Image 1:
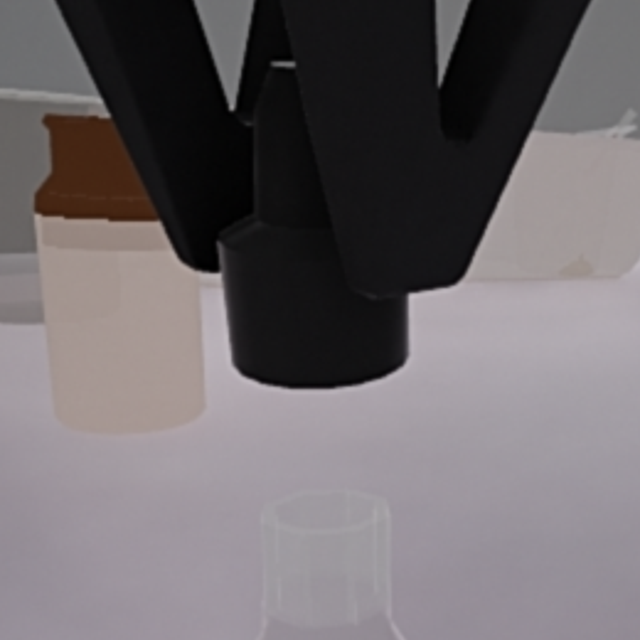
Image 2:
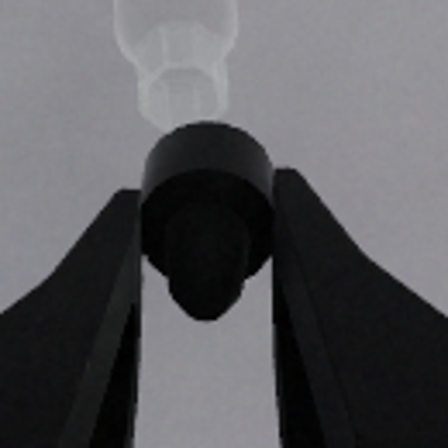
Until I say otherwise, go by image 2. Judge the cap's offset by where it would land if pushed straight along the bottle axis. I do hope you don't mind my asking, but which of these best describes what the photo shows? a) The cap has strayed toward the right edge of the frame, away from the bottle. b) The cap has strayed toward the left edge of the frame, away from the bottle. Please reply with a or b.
a
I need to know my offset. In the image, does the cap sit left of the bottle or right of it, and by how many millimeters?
Right of it, 2.3 mm
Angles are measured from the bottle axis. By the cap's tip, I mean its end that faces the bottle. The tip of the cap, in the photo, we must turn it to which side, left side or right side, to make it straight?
left
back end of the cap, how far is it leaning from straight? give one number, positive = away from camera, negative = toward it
-9°
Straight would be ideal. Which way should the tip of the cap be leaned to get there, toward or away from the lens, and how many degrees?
Toward the lens, 9°
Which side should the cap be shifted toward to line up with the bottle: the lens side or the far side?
the lens side
